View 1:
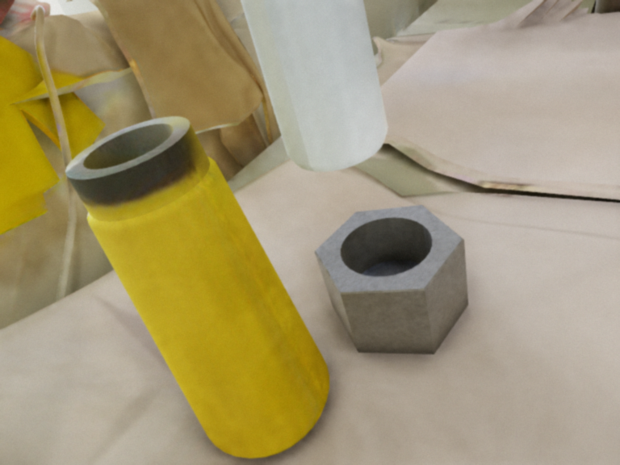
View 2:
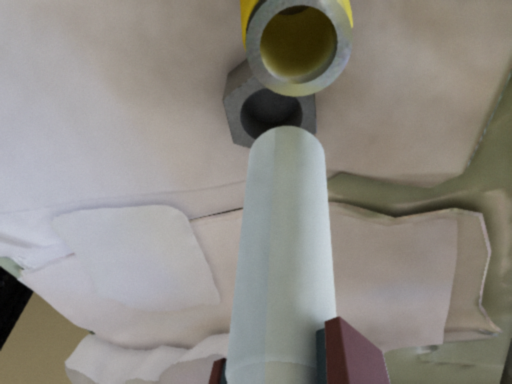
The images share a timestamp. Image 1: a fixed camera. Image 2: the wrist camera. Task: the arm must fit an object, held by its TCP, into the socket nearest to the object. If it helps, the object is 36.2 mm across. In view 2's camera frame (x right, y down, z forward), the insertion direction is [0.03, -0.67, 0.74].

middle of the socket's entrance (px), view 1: (385, 244)
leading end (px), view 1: (338, 145)
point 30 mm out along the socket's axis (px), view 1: (372, 182)
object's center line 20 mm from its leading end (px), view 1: (324, 91)
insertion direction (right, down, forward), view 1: [0.26, 0.78, 0.57]
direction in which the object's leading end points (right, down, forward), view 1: [0.26, 0.74, 0.62]
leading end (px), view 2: (286, 155)
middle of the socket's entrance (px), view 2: (271, 117)
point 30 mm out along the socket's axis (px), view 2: (271, 145)
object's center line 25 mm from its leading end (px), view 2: (285, 187)
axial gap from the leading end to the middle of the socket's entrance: 47.2 mm
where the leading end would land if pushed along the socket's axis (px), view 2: (283, 108)
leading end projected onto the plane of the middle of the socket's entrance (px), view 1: (362, 246)
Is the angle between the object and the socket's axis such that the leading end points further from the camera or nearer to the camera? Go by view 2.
further
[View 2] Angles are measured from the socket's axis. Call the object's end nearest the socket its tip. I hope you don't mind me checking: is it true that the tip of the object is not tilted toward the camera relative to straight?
Yes
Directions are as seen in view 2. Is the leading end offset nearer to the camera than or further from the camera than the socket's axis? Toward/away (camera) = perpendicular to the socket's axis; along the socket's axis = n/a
nearer
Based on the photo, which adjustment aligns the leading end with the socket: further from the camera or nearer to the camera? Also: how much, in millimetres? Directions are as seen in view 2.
5.5 mm further
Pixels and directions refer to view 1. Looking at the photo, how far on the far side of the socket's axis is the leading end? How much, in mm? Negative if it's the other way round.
2.0
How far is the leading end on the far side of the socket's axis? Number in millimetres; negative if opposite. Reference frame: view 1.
2.0
